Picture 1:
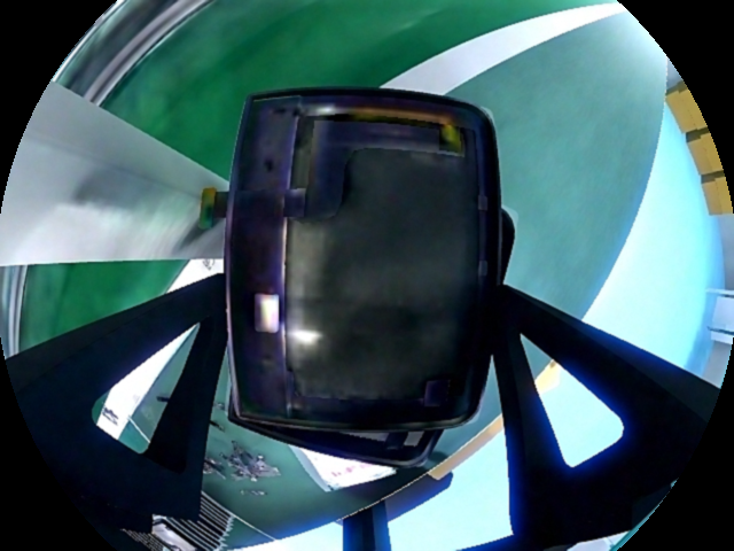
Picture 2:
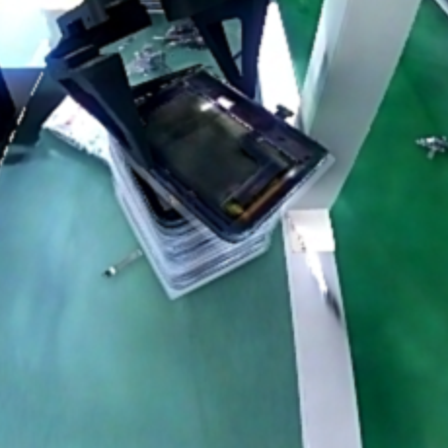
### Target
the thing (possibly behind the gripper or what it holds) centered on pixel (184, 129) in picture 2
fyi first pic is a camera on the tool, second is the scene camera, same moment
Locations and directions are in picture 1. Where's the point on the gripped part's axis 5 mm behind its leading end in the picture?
(363, 259)

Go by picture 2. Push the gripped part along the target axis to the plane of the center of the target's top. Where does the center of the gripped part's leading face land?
(213, 148)

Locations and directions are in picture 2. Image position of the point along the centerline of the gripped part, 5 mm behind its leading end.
(213, 140)

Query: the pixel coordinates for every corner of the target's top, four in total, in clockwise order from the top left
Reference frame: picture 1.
(300, 136), (520, 215), (421, 471), (226, 421)

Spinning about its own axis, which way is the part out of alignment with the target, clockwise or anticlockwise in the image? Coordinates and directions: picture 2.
It's out anticlockwise.

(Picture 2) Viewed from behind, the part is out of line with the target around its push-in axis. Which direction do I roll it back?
Clockwise

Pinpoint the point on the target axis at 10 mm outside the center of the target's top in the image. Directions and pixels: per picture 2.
(184, 119)

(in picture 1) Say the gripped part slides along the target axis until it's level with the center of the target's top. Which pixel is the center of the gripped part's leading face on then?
(362, 259)

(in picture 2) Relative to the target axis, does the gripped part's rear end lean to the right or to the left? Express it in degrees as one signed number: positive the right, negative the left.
0

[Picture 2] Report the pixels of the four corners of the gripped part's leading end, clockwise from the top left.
(94, 129), (200, 67), (336, 159), (234, 262)

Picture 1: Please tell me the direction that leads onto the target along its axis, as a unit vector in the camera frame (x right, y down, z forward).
[-0.04, -0.05, 1.00]

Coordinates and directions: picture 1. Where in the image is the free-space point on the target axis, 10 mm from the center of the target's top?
(369, 340)

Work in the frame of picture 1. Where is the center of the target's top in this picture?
(368, 331)

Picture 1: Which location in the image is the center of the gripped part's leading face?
(363, 259)

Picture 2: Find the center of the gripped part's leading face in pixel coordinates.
(213, 145)

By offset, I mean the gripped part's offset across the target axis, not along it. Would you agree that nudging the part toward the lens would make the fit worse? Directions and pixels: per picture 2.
Yes

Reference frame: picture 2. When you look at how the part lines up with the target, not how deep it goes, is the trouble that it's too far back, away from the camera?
No

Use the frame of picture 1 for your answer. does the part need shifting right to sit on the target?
yes

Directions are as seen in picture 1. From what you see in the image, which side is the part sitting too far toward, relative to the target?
The left

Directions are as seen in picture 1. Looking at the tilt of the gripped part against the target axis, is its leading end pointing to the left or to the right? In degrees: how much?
right, 1 degree
